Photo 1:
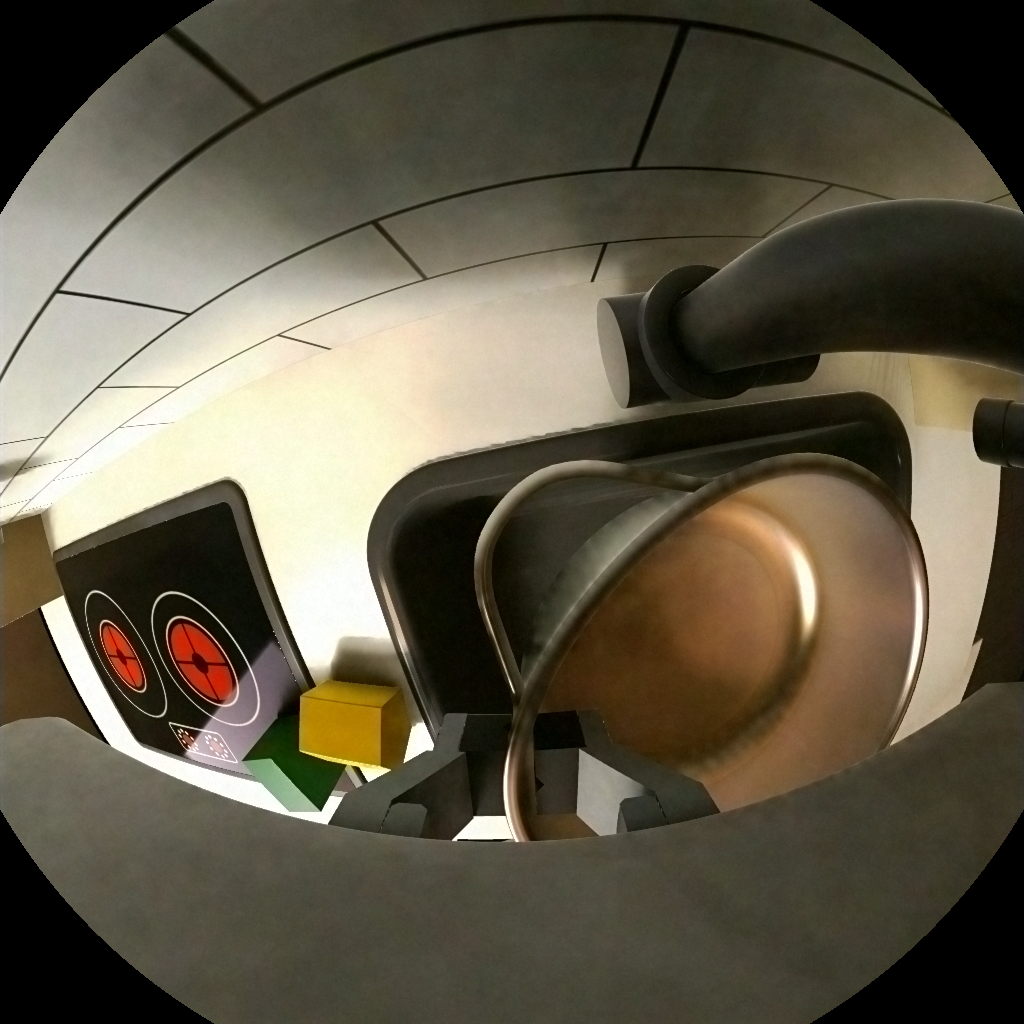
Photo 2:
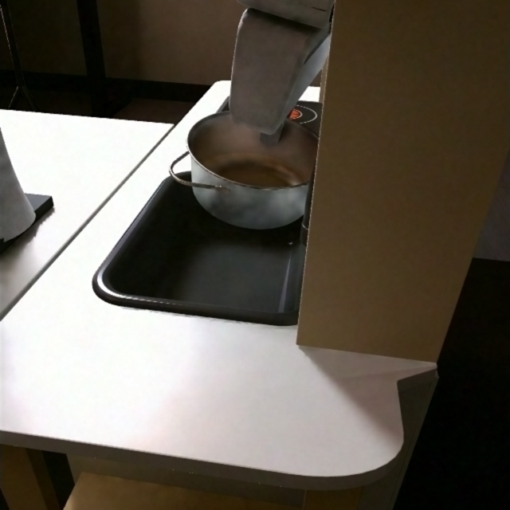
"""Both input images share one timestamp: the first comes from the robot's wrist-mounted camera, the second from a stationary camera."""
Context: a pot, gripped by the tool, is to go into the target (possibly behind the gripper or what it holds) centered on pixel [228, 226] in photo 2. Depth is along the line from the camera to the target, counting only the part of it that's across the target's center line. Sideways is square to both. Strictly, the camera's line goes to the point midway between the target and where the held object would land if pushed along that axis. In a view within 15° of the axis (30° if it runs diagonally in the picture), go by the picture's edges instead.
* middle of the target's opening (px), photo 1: [699, 646]
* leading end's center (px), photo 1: [684, 653]
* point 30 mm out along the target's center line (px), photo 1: [725, 690]
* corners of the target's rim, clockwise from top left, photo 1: [368, 505], [902, 409], [869, 706], [475, 801]
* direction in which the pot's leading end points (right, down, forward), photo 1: [-0.06, -0.07, 1.00]
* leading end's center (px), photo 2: [251, 195]
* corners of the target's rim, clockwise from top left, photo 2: [177, 170], [320, 184], [311, 316], [92, 290]
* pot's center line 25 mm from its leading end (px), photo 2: [254, 173]
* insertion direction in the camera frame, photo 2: [-0.04, 0.84, 0.54]
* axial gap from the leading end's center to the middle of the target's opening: 26.4 mm
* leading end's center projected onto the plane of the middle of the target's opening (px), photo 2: [250, 221]
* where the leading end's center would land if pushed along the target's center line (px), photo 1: [663, 616]
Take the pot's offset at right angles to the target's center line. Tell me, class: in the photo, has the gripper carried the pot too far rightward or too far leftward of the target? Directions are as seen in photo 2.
It has carried it too far rightward.
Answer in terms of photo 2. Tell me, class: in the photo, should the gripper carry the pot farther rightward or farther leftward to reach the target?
It should carry it farther leftward.
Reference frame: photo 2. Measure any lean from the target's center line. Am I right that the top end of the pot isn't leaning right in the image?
No
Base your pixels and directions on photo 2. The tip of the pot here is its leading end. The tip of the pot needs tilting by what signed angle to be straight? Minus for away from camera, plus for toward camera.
+11°
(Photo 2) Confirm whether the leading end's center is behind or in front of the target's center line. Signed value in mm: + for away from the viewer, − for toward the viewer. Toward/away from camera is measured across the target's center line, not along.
11.3
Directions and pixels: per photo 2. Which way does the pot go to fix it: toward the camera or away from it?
Toward the camera, 11.3 mm.
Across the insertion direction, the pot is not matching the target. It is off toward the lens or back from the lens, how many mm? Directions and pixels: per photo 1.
Toward the lens, 21.9 mm.
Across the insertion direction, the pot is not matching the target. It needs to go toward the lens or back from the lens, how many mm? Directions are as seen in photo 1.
Back from the lens, 21.9 mm.
